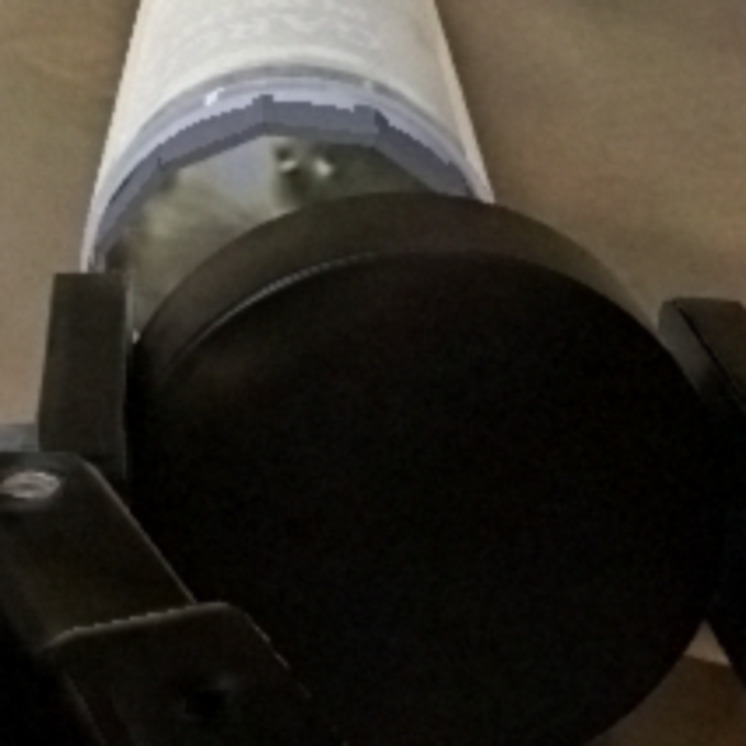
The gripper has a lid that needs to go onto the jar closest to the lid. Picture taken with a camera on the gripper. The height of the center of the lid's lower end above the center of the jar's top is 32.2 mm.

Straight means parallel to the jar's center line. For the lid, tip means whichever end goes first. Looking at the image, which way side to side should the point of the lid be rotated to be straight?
Right
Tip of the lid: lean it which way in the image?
Right
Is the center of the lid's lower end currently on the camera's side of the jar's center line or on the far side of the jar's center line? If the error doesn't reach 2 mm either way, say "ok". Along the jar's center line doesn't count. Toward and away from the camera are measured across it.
ok
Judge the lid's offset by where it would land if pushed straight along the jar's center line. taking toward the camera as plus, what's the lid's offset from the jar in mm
+1.1 mm
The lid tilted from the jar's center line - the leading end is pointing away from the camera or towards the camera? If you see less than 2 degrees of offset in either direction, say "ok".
ok
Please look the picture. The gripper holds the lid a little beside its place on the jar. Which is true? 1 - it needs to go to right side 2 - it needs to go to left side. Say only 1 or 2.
2
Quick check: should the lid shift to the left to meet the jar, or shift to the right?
It should shift to the left.
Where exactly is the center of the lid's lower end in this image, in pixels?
(394, 456)
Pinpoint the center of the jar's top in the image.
(295, 323)
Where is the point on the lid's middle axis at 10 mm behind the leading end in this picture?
(414, 514)
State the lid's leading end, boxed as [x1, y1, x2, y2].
[107, 191, 684, 699]
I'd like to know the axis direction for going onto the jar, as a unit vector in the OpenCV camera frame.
[0.09, -0.29, 0.95]
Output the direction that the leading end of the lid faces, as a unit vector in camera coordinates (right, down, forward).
[0.02, -0.28, 0.96]
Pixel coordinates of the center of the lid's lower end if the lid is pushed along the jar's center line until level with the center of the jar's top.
(368, 306)
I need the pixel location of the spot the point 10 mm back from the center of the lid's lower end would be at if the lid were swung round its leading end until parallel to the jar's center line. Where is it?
(404, 515)
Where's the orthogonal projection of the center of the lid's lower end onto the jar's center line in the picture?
(308, 475)
